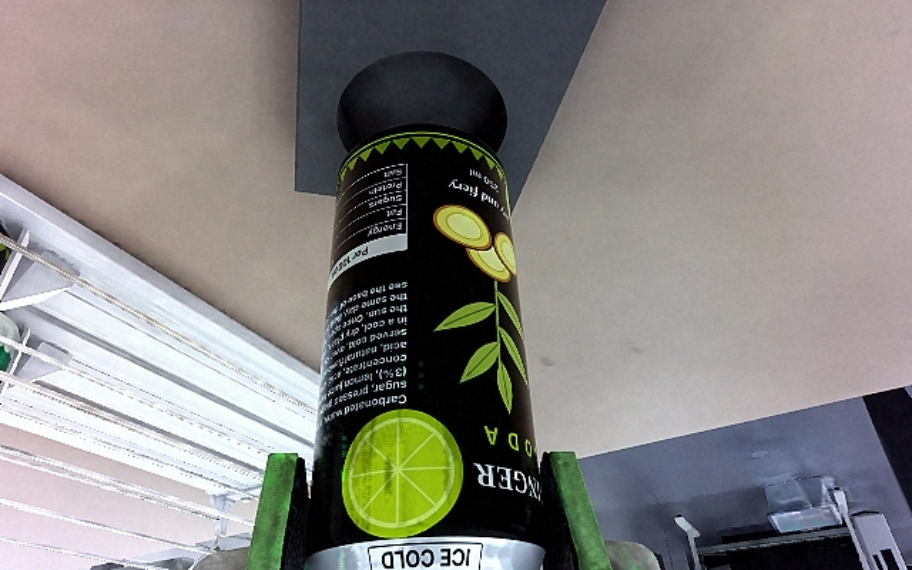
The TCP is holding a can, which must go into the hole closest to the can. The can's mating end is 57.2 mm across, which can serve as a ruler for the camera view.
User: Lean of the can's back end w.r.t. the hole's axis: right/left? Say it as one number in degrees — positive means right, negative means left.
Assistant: 0
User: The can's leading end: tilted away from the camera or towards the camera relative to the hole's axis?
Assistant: Towards
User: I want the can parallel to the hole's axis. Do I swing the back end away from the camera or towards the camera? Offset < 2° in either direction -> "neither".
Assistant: Towards
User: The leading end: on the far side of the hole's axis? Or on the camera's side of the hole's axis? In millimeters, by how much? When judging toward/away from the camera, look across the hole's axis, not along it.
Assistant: Far side, 10.5 mm
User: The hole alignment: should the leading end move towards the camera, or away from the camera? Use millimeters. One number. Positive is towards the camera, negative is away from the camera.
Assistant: 10.5
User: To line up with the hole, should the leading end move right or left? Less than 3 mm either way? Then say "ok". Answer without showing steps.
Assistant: ok
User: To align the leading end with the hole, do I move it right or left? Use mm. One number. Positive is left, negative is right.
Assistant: -0.3
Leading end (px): x=422, y=171
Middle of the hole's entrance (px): x=422, y=127
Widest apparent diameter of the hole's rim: 171 px
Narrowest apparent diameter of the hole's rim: 136 px
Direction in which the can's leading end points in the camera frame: [-0.04, -0.84, 0.54]
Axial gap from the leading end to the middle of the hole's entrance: 10.8 mm
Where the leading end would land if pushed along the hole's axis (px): x=422, y=150
